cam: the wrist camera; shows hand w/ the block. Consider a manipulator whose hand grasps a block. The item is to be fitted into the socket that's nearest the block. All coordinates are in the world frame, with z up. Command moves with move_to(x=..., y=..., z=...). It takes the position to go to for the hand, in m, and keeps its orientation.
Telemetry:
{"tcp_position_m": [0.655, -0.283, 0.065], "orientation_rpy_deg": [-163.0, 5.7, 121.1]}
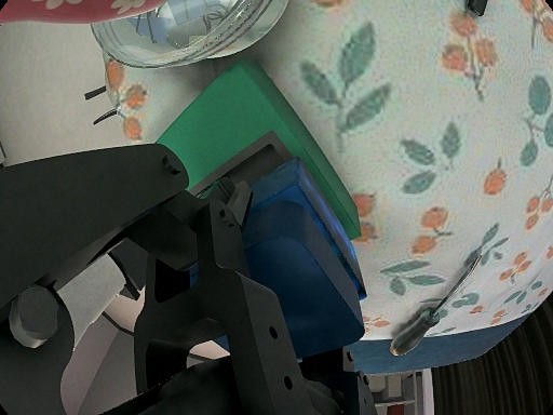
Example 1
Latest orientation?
[-163.0, 5.7, 121.1]
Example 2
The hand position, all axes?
[0.655, -0.283, 0.065]
